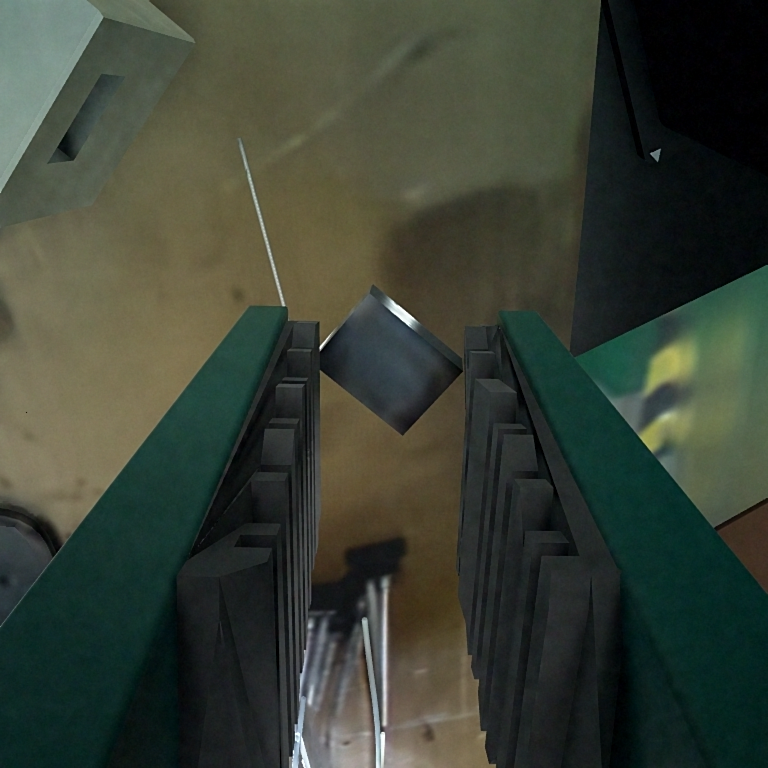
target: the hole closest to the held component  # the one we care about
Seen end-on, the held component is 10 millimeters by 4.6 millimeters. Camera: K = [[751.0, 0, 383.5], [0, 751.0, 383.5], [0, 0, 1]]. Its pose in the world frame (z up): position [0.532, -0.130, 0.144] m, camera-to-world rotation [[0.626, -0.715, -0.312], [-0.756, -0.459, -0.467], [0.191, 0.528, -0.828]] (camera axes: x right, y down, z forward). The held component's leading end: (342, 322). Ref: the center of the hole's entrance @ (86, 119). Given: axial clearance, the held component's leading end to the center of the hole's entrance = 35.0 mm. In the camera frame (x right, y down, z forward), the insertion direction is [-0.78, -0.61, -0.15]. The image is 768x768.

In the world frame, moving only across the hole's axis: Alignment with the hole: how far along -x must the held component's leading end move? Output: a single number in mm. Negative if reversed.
1.5
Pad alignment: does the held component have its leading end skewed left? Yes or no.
yes
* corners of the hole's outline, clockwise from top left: (101, 73), (125, 76), (73, 160), (47, 163)
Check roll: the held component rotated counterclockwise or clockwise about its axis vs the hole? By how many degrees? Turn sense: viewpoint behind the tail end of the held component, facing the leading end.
clockwise, 1°
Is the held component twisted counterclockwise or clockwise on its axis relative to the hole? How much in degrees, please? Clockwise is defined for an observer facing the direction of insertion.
clockwise, 1°
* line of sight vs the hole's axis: 71°
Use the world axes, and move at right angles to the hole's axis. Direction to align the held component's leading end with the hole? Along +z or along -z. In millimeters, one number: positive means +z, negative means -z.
-4.5
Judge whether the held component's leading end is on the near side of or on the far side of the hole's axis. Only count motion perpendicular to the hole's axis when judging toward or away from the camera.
near side
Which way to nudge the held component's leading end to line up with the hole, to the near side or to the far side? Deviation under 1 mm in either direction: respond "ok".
far side
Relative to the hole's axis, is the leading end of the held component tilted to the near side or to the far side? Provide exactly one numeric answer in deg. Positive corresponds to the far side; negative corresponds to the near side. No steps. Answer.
-1
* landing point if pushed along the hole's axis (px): (72, 107)
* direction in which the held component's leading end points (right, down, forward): [-0.77, -0.62, -0.17]
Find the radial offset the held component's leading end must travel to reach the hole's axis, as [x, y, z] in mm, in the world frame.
[-1.5, -1.7, -4.5]
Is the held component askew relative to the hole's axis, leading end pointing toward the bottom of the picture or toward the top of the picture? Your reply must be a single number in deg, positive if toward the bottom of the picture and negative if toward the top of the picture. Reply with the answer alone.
-1
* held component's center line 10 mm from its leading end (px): (412, 380)
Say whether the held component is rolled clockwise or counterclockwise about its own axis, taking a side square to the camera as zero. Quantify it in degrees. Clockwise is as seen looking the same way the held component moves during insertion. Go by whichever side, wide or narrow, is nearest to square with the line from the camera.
counterclockwise, 16°
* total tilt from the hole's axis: 1°
